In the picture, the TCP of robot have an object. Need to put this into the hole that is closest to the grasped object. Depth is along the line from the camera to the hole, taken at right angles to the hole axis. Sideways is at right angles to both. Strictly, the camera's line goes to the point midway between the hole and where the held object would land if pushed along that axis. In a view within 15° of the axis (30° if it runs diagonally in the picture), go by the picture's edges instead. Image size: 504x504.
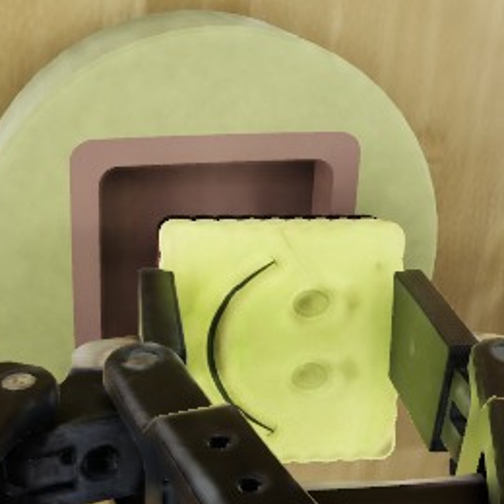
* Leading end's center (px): [268, 328]
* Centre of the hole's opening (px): [216, 275]
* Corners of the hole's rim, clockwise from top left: [97, 167], [335, 158], [314, 366], [102, 384]
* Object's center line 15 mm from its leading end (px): [279, 341]
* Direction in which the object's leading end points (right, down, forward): [0.00, -0.12, 0.99]
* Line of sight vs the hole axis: 28 deg
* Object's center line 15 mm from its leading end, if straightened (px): [288, 361]
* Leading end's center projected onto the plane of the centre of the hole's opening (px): [254, 305]
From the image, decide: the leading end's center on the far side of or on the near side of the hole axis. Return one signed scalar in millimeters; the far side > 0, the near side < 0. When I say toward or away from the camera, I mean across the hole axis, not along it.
12.4
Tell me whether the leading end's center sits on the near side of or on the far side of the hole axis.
Far side
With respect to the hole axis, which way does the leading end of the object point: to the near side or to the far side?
Far side
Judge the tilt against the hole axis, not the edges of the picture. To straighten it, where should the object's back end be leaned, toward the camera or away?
It should be leaned away from the camera.
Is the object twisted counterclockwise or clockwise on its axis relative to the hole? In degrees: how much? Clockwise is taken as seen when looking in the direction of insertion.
Clockwise, 1 deg
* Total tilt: 19 deg
